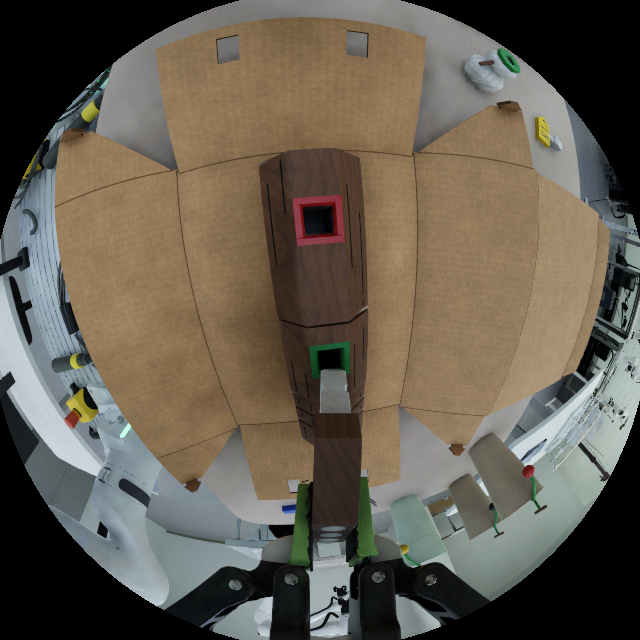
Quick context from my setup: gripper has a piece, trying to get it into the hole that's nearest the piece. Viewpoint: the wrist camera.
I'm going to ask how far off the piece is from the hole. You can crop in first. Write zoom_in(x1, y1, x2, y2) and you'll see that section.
zoom_in(280, 340, 400, 460)
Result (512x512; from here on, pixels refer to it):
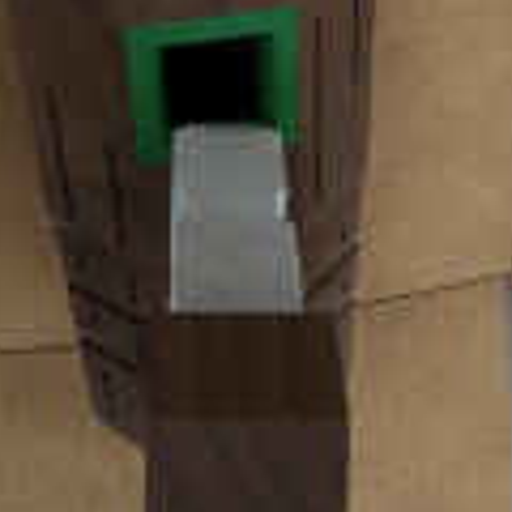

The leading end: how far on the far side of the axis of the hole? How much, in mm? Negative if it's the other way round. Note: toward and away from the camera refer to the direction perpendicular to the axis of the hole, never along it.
4.0

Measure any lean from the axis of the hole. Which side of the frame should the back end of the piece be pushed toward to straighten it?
Right

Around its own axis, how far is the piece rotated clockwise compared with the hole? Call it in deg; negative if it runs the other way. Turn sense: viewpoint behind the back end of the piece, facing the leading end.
6

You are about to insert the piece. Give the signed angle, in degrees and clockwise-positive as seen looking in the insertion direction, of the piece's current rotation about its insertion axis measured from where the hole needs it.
+6°
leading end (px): [223, 152]
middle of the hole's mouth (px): [215, 89]
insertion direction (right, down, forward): [-0.12, -0.39, 0.91]
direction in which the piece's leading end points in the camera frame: [0.01, -0.41, 0.91]
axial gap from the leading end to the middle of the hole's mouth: 7.5 mm
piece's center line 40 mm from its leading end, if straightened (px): [296, 416]
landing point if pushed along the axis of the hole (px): [213, 117]
